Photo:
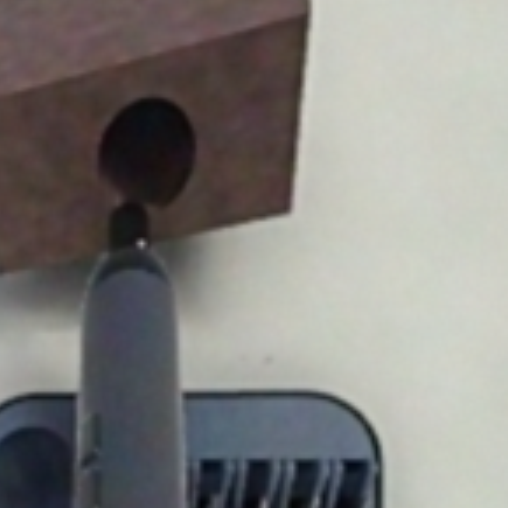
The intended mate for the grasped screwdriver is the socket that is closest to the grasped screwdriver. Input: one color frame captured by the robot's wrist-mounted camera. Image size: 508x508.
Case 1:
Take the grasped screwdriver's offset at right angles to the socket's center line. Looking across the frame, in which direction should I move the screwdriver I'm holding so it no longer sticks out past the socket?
To the right.

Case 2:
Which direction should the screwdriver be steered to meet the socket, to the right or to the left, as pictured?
It should be steered to the right.

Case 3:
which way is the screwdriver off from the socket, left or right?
left

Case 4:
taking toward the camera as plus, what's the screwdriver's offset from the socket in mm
-4.1 mm

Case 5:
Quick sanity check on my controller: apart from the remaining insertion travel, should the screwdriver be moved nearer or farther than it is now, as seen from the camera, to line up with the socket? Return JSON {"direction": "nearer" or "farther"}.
{"direction": "nearer"}

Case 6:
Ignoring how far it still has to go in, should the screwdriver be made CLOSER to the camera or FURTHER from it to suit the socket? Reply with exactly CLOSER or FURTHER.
CLOSER
